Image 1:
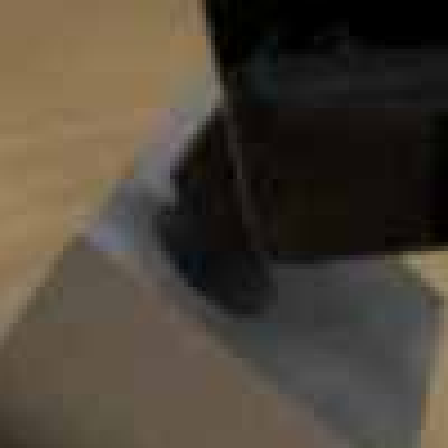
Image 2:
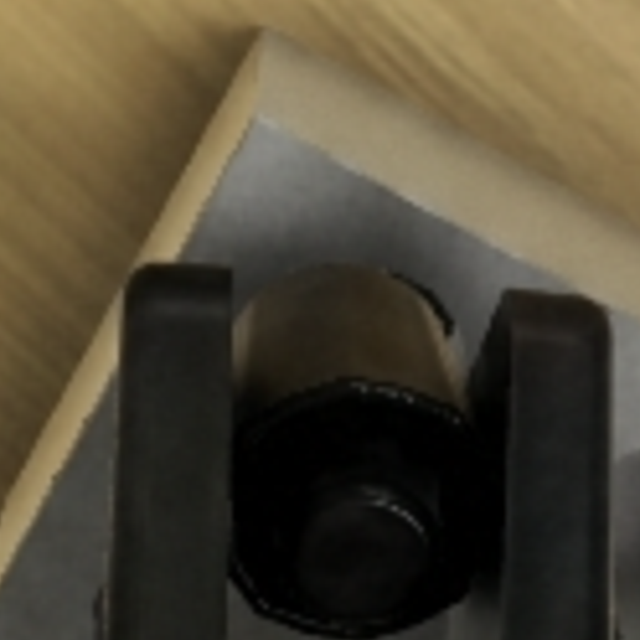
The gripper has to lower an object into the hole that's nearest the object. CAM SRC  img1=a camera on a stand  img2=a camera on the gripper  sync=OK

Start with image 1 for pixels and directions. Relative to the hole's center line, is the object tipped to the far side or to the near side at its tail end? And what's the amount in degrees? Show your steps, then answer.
If it were straight, the object would be seen about 60° from end-on
It's seen about 65° from end-on
Its tail end leans 65 - 60 = 5° to the far side, so its leading end points to the near side
Answer: 5 deg to the far side
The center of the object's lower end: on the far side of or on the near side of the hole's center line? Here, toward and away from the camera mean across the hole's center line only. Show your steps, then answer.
Image 1: leading end at (224, 217), hole at (220, 261)
Image 2: leading end at (336, 365), hole at (346, 383)
Let g be the gap along the axis, d the offset away from image 1's camera, and s the offset to the right in image 1
s ≈ -2.9 mm
In image 1 it looks 4.7 mm out along the axis: 0.85 g + 0.52 d + 0.01 s = 4.7
In image 2 it looks -0.6 mm across the axis (right is positive): 0.81 d - 0.59 s = -0.6
Solving: g = 7.3 mm, d = -2.9 mm
Answer: Near side
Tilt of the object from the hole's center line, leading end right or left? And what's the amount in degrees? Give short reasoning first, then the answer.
Leading end at (224, 217)
10 mm back along its center line: (272, 165)
If it were straight, that would be at (266, 163)
The difference has a component of 5.2 px right
At about 9.24 px/mm, that's 5.2 / 9.24 = 0.6 mm
Its tail end leans asin(0.6 / 10) = 3° that way, so its leading end points left
Answer: 3 deg left
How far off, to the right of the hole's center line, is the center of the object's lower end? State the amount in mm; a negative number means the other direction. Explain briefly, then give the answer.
Leading end at (224, 217), hole at (220, 261)
Gap along the axis ≈ 7.3 mm
Pushed straight in, it lands at (195, 254)
Its miss has a component of 24.2 px left
Scale that way ≈ 8.38 px/mm
Offset = 24.2 / 8.38 = 2.9 mm
Answer: -2.9
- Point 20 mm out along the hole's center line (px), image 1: (303, 160)
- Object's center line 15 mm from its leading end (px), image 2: (348, 460)
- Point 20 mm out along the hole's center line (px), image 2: (352, 484)
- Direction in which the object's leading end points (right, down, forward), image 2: [-0.07, -0.39, 0.92]
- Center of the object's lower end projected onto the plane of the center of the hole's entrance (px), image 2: (335, 333)
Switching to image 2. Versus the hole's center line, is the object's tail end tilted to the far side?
Yes
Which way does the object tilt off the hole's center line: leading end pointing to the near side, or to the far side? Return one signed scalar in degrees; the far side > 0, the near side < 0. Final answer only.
-5
